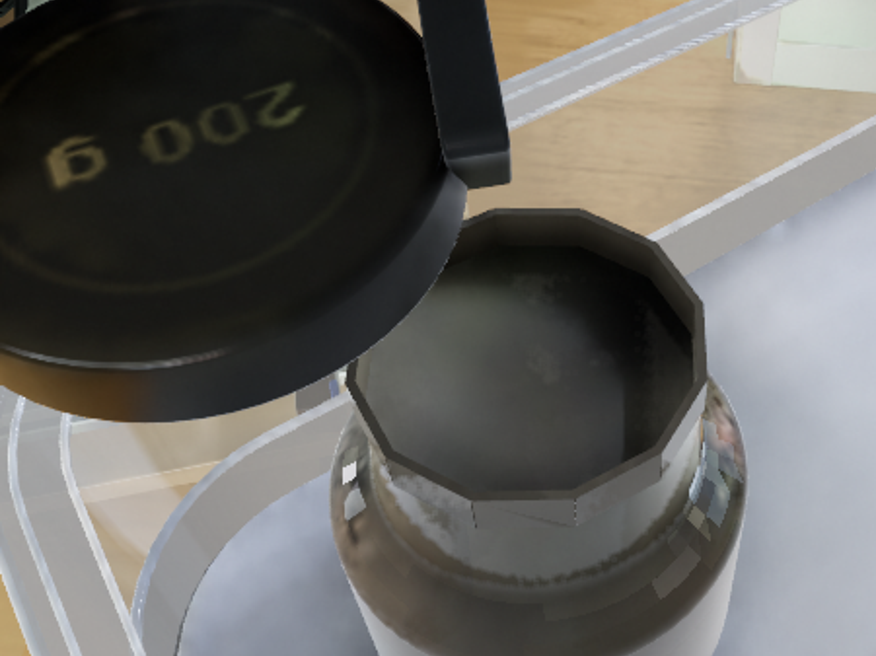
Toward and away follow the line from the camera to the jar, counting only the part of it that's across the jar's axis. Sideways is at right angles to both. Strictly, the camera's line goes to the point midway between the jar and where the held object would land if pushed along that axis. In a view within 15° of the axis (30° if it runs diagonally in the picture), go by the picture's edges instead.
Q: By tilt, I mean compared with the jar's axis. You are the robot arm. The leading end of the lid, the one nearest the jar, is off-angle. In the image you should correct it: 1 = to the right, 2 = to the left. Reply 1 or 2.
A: 2

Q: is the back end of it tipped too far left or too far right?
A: left

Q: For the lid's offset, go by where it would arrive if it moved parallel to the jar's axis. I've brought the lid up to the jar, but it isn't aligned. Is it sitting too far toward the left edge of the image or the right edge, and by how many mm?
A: The left edge, 34.2 mm

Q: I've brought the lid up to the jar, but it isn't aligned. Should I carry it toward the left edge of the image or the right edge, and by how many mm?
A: The right edge, 34.2 mm

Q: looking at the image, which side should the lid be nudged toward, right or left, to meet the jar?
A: right
